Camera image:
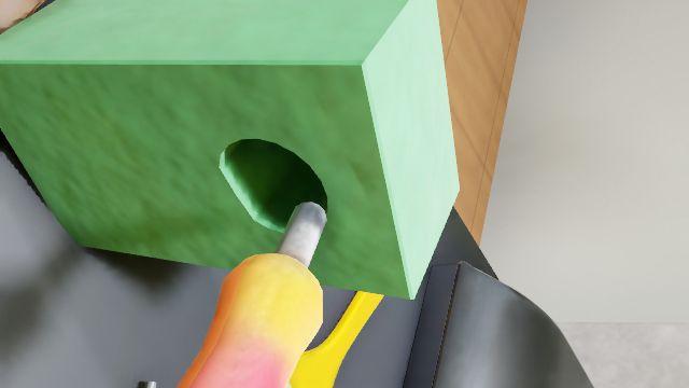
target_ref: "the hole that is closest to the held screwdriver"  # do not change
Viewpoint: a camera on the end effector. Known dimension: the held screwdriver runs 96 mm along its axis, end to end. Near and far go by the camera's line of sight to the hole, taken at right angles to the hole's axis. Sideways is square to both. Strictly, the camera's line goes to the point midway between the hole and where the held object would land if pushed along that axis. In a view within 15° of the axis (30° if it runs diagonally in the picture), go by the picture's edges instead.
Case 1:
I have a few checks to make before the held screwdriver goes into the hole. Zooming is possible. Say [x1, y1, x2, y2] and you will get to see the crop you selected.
[200, 28, 560, 388]
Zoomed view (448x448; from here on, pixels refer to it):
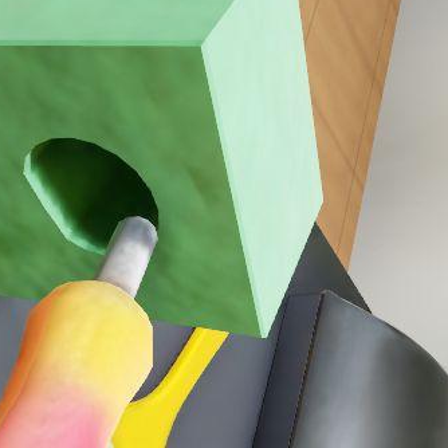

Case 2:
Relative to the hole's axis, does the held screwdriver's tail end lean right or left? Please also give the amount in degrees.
6 deg right

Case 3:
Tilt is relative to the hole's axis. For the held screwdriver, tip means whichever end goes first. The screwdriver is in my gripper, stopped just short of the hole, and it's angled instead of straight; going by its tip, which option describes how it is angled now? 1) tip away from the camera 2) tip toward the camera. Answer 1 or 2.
1

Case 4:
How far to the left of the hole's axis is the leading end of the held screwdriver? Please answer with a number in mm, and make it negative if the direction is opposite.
-8.5

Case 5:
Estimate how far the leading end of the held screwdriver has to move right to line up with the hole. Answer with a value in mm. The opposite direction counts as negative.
-8.5

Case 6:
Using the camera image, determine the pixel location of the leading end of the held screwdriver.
(138, 230)

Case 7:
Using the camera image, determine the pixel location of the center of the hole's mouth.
(89, 199)

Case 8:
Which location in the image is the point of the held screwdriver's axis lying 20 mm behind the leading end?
(94, 330)

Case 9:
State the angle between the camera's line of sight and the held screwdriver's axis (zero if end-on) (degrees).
43

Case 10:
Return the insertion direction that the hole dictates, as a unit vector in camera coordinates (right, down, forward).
[0.38, -0.62, 0.68]

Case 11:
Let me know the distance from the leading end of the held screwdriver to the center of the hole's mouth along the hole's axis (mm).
3.1

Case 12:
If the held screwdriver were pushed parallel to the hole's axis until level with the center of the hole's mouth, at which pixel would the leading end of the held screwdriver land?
(147, 217)

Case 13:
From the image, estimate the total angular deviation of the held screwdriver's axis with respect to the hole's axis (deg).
9
